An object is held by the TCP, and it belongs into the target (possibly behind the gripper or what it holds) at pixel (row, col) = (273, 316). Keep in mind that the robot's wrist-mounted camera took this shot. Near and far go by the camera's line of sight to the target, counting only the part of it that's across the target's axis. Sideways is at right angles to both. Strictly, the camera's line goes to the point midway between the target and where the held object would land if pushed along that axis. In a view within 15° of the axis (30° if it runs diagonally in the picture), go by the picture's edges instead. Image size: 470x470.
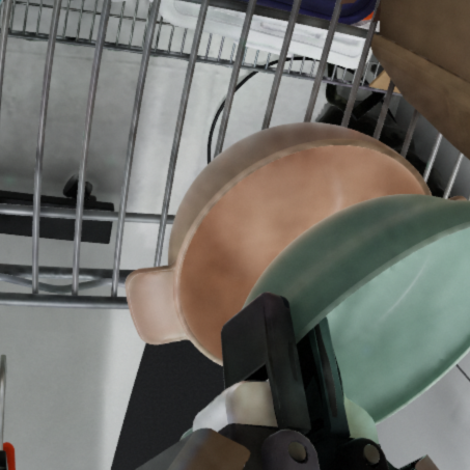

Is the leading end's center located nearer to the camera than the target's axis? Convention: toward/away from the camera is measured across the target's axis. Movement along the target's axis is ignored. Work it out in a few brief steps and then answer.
Leading end at [337, 280], target at [316, 273]
Gap along the axis ≈ 23.3 mm
Pushed straight in, it lands at [313, 247]
Its miss has a component of 23.0 px nearer to the camera
Scale that way ≈ 1.82 px/mm
Offset = 23.0 / 1.82 = 12.6 mm
So: Yes
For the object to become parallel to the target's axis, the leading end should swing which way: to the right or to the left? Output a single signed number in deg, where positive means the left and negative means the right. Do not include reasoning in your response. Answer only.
-2
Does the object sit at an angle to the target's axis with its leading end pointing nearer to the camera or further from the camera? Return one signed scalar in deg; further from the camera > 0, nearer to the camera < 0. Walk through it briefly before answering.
If it were straight, the object would be seen about 45° from end-on
It's seen about 61° from end-on
Its tail end leans 61 - 45 = 16° further from the camera, so its leading end points nearer to the camera
So: -16
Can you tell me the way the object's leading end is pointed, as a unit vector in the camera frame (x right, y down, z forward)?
[-0.55, -0.57, 0.61]
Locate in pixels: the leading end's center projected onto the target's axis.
[340, 306]
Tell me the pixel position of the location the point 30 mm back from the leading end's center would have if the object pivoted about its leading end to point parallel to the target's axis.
[375, 331]
